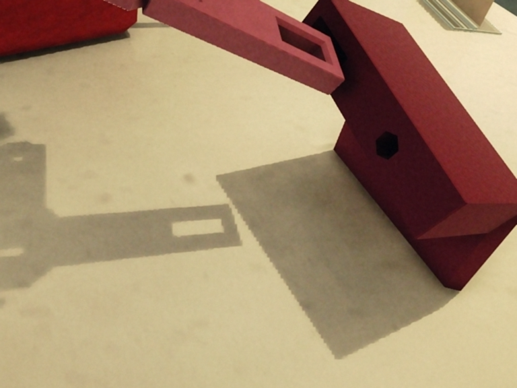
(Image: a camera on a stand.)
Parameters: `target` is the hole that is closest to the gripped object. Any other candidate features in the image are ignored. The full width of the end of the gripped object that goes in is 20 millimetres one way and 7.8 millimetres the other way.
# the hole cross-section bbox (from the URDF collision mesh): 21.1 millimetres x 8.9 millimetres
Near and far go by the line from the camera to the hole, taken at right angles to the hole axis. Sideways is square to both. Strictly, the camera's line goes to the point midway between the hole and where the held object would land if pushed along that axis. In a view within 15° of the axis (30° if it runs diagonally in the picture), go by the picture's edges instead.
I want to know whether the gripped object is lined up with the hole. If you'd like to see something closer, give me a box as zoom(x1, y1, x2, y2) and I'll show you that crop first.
zoom(140, 0, 420, 280)
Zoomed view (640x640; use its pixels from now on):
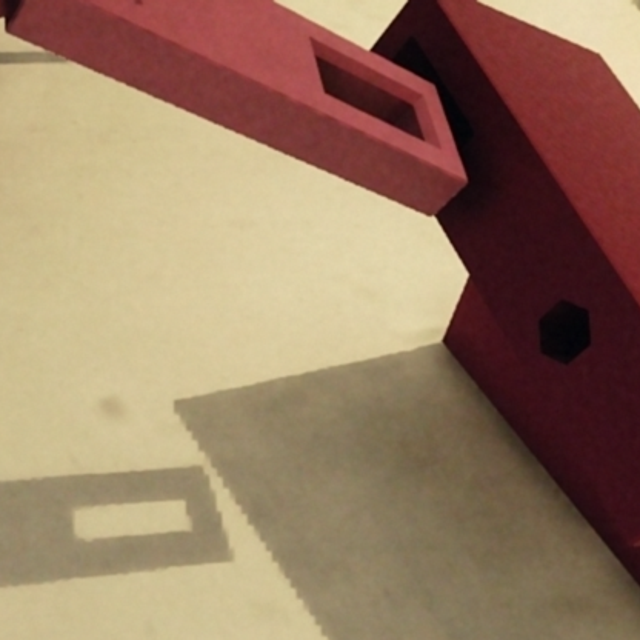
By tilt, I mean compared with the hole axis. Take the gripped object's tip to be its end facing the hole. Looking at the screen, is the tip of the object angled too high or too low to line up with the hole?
Too low
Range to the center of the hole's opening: 17.7 cm
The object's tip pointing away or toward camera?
toward
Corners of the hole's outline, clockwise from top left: (412, 33), (475, 133), (435, 177), (376, 79)
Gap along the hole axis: 4 mm
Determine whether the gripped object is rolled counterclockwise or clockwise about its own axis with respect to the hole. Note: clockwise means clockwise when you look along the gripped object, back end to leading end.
Clockwise
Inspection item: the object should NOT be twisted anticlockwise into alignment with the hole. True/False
False
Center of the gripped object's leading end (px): (433, 150)
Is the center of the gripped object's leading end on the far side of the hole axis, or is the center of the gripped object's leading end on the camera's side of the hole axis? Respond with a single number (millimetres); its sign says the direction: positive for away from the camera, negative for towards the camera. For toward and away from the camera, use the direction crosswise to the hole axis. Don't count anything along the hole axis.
-8
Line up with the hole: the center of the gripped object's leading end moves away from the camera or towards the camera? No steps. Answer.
Away
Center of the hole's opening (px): (423, 105)
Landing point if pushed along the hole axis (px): (450, 155)
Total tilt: 13°
